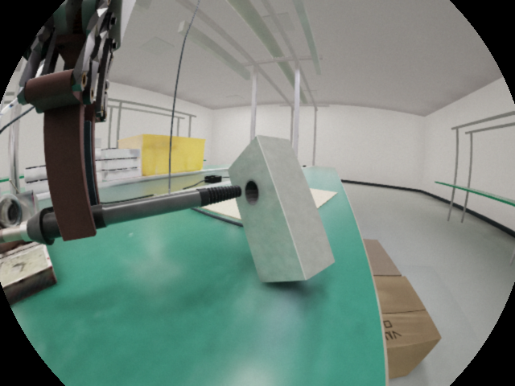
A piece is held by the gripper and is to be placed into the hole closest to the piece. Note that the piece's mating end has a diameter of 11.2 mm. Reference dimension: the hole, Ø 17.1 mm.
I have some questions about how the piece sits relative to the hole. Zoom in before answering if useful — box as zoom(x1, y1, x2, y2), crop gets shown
zoom(180, 150, 280, 250)
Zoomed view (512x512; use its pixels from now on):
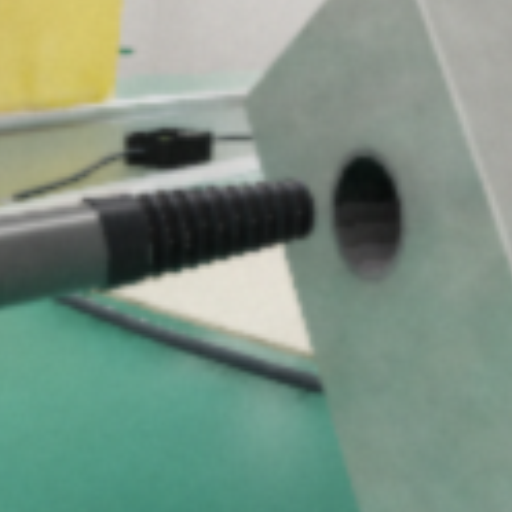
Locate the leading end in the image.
(304, 207)
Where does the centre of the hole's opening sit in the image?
(366, 215)
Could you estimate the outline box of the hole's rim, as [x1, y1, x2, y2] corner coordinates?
[334, 156, 401, 273]
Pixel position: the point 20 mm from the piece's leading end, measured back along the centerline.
(172, 231)
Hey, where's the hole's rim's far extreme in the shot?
(334, 217)
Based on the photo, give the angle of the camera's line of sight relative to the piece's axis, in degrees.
59.9
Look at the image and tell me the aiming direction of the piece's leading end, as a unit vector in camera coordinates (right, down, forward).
[0.80, -0.16, 0.58]
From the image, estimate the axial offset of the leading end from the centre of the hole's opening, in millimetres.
10.9
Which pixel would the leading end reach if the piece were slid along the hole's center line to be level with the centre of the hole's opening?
(368, 202)
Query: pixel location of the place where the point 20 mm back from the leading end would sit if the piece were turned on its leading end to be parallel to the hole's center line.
(171, 218)
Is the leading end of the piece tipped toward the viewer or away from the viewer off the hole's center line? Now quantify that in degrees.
0.7° toward
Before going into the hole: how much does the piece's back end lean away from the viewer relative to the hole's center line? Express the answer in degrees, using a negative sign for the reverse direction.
0.7
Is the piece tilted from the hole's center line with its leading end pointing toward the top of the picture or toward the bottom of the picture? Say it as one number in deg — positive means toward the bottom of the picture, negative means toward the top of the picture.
-4.5
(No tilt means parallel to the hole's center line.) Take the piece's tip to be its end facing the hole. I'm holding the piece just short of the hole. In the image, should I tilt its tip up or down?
Down
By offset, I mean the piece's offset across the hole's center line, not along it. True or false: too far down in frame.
False
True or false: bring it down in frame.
True
